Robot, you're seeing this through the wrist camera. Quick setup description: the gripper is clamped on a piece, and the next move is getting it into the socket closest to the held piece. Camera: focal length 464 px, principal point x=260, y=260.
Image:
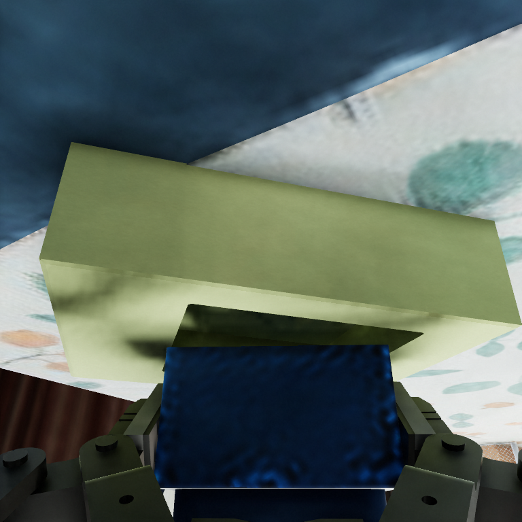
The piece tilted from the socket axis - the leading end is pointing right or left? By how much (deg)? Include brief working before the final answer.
Leading end at x=277, y=373
30 mm back along its center line: x=279, y=469
If it were straight, that would be at x=278, y=469
The difference has a component of 1.3 px right
At about 3.21 px/mm, that's 1.3 / 3.21 = 0.4 mm
Its rear end leans asin(0.4 / 30) = 1° that way, so its leading end points left
Answer: 1 degree left
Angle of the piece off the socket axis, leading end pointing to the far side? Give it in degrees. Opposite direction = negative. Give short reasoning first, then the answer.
If it were straight, the piece would be seen about 75° from end-on
It's seen about 76° from end-on
Its rear end leans 76 - 75 = 1° to the far side, so its leading end points to the near side
Answer: -1
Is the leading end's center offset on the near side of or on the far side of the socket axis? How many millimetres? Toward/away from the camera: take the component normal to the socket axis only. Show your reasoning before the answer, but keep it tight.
Leading end at x=277, y=373, socket at x=275, y=354
Gap along the axis ≈ 1.6 mm
Pushed straight in, it lands at x=277, y=369
Its miss has a component of 14.3 px to the far side
Scale that way ≈ 0.87 px/mm
Offset = 14.3 / 0.87 = 16.4 mm
Answer: 16.4 mm to the far side
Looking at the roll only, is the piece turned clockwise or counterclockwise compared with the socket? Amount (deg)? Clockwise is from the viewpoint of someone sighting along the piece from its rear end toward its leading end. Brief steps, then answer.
Across its leading end, its midline runs from x=186, y=374 to x=371, y=373
Matched to the socket, that would run from x=185, y=366 to x=361, y=380
So it's rolled about 19° counterclockwise
Answer: 19 degrees counterclockwise
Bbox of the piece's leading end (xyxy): [165, 344, 389, 394]
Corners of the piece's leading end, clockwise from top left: x=165, y=347, x=389, y=344, x=358, y=392, x=201, y=394
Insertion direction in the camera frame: [0.02, -0.88, 0.48]
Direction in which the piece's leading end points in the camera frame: [0.00, -0.88, 0.47]
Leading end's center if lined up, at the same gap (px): x=275, y=359
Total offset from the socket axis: 16.6 mm
